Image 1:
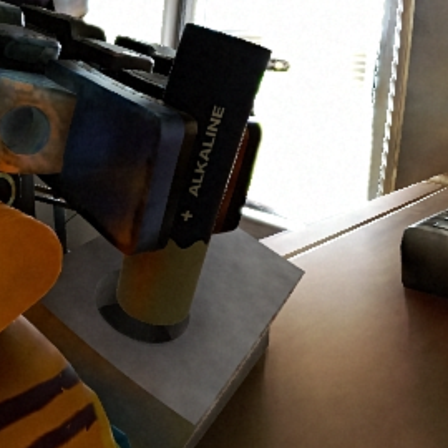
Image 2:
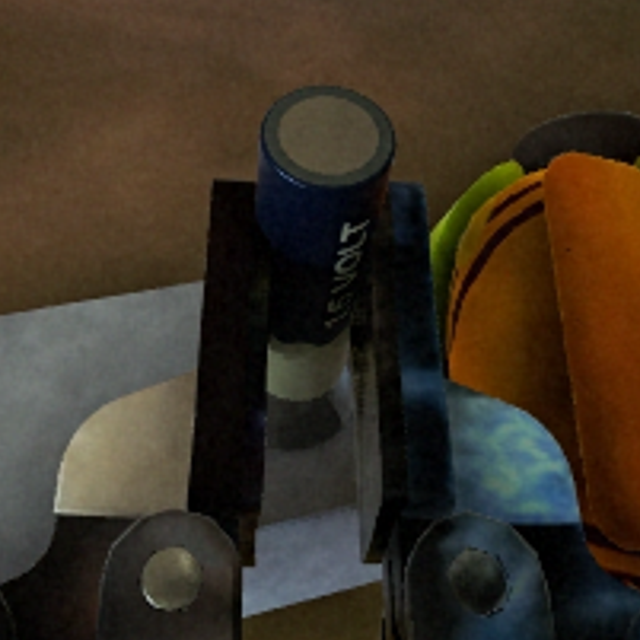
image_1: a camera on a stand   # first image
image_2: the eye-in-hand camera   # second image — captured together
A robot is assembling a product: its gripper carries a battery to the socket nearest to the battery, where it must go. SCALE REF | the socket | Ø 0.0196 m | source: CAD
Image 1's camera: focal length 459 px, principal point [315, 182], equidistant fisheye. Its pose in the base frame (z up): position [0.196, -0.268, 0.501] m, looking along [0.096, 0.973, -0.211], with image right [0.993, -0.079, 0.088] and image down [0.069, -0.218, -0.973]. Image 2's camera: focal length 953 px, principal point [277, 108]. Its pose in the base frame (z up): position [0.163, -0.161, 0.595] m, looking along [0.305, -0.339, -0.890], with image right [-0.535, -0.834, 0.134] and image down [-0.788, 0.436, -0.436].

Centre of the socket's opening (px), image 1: [143, 303]
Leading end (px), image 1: [151, 307]
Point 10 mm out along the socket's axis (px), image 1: [157, 267]
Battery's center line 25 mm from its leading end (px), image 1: [182, 185]
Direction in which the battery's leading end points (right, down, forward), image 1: [-0.34, 0.91, 0.25]
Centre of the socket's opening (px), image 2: [285, 388]
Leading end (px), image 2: [295, 357]
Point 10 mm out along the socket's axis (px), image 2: [291, 343]
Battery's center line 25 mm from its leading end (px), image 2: [309, 265]
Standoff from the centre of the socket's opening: 2.8 mm
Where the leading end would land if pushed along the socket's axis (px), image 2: [293, 369]
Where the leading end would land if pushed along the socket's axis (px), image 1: [147, 316]

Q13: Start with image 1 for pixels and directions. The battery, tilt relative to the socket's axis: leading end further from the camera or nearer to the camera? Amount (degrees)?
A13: 7.7° nearer

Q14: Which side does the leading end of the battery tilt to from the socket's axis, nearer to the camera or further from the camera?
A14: Nearer

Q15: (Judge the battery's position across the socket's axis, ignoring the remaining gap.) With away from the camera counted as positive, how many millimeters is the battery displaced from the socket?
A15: -2.9 mm

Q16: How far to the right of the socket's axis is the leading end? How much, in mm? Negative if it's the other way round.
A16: 1.8

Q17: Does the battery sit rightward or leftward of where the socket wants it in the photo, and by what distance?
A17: Rightward, 1.8 mm
